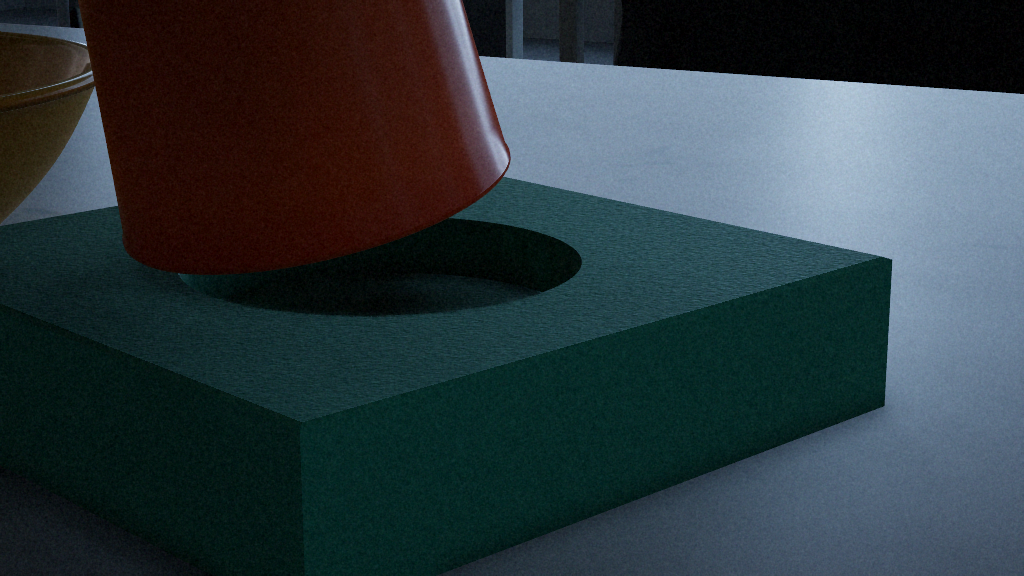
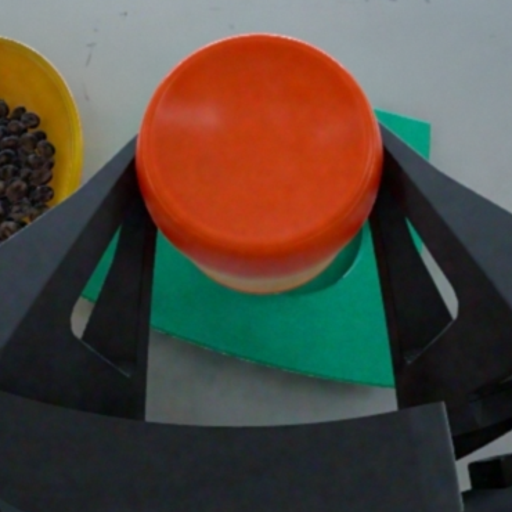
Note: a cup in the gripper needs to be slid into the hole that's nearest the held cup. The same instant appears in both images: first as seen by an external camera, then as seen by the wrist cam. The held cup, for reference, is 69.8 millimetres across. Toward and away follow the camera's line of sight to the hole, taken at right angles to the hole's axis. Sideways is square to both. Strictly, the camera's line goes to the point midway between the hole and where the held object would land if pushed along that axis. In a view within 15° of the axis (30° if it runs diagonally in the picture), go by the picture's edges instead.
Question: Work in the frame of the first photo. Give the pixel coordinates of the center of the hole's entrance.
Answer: (381, 260)

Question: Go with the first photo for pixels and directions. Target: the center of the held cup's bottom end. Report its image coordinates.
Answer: (318, 198)

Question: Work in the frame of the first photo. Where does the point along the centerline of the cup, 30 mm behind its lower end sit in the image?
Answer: (278, 35)

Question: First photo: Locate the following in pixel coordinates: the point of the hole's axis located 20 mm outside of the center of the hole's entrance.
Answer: (378, 148)

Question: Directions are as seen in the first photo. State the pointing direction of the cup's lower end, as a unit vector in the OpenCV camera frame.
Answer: [0.19, 0.91, 0.36]

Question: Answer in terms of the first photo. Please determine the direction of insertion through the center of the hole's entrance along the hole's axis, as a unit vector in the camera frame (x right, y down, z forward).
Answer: [0.00, 0.97, 0.26]

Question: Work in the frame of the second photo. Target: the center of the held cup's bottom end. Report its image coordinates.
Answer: (262, 206)

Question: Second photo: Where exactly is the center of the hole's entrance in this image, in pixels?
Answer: (290, 213)

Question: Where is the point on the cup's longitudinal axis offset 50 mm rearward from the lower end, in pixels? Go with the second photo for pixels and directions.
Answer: (260, 176)

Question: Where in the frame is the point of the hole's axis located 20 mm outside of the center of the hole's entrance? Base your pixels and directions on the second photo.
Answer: (298, 196)

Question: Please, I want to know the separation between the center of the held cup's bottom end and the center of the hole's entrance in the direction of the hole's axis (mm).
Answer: 10 mm

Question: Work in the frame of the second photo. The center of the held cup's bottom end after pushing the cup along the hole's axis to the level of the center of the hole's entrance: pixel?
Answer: (260, 214)

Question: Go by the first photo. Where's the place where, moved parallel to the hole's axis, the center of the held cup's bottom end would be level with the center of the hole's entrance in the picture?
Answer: (320, 252)

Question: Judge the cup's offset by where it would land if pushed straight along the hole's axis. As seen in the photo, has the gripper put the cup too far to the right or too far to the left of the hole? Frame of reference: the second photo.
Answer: It has put it too far to the left.

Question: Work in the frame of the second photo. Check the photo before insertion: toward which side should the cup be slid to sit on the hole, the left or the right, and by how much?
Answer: The right, 12 mm

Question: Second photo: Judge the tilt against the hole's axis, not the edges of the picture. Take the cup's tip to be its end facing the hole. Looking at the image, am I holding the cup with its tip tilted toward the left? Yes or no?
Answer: No

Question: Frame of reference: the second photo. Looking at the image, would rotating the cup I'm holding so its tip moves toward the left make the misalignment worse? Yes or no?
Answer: No

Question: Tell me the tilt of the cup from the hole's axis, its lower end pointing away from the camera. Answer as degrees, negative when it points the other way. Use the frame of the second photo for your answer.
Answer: +13

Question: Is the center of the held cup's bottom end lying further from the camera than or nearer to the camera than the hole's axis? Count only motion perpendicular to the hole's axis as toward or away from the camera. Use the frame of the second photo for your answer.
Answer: Nearer

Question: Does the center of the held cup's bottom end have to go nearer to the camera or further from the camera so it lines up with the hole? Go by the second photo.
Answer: Further

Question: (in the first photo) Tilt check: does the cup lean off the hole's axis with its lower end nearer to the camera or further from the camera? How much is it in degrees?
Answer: Further, 6°

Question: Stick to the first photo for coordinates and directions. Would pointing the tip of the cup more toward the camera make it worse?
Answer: No
